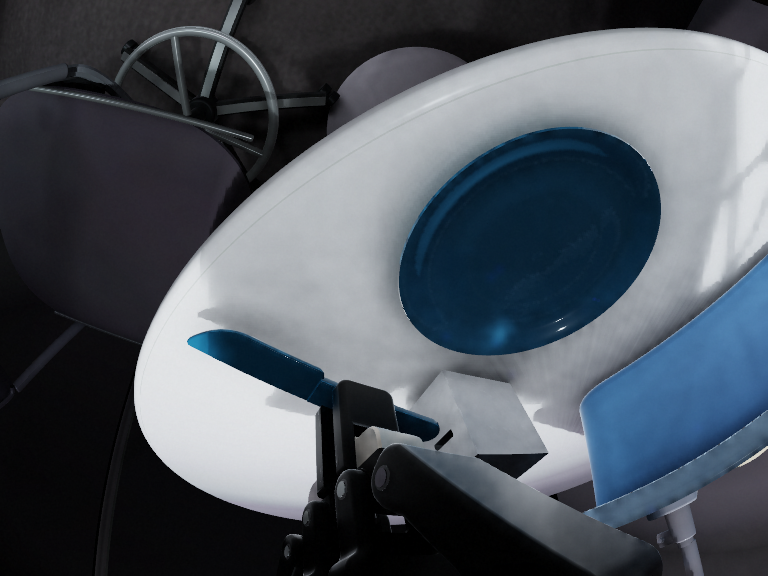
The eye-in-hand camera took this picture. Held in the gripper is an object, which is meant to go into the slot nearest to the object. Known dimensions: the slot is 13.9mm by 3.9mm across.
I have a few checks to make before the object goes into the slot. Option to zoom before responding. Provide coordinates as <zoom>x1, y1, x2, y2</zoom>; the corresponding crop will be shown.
<zoom>370, 370, 510, 510</zoom>
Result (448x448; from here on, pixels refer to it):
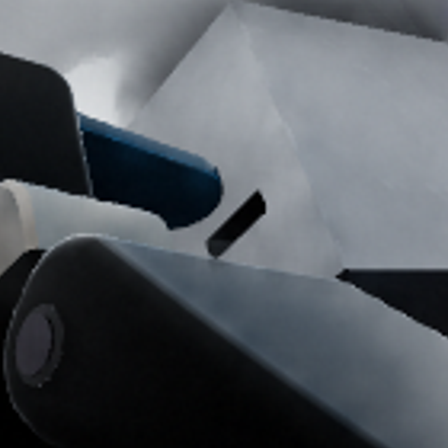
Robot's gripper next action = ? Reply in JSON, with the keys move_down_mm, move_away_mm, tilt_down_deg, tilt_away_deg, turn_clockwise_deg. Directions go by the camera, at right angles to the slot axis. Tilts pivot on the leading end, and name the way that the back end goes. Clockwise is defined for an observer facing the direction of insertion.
{"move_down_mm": 2.6, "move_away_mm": 6.9, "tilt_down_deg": 11, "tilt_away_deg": -3, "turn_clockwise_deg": 2}
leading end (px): x=212, y=205
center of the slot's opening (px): x=235, y=226
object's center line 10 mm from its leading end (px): x=150, y=185
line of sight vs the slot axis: 51 degrees
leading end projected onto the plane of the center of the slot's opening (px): x=269, y=210
